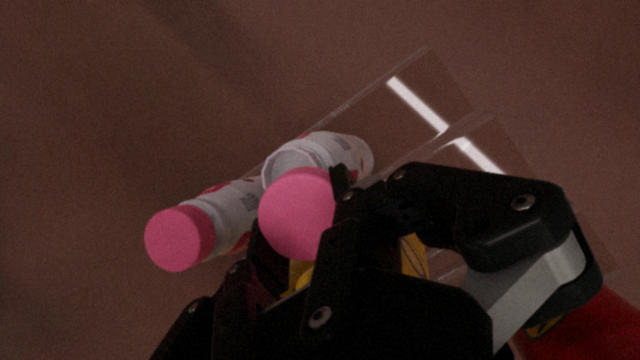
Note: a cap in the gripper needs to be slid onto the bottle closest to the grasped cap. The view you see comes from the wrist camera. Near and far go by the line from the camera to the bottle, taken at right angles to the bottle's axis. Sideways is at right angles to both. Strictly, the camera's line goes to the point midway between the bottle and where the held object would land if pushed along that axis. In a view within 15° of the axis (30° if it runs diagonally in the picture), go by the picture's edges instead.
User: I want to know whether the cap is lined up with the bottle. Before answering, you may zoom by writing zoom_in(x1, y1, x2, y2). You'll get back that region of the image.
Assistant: zoom_in(240, 70, 450, 280)
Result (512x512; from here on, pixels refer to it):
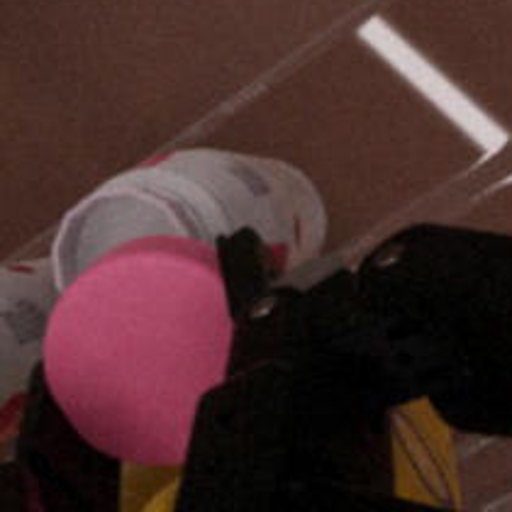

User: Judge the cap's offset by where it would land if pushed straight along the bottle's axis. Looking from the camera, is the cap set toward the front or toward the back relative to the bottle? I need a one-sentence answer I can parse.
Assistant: It is set toward the front.

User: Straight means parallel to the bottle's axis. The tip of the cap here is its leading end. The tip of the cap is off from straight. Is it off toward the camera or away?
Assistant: away

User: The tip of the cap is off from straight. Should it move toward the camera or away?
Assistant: toward

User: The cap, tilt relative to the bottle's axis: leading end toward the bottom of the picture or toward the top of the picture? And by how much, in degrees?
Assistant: Up, 8°
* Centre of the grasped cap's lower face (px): x=165, y=335
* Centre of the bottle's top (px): x=121, y=261
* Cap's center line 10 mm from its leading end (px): x=158, y=348
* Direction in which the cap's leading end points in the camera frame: [0.10, -0.18, 0.98]
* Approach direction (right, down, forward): [0.23, -0.09, 0.97]
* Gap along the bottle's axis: 3.06 cm
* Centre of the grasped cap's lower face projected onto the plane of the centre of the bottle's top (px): x=201, y=313
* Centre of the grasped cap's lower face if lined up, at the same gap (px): x=73, y=274
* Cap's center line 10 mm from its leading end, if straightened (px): x=151, y=344
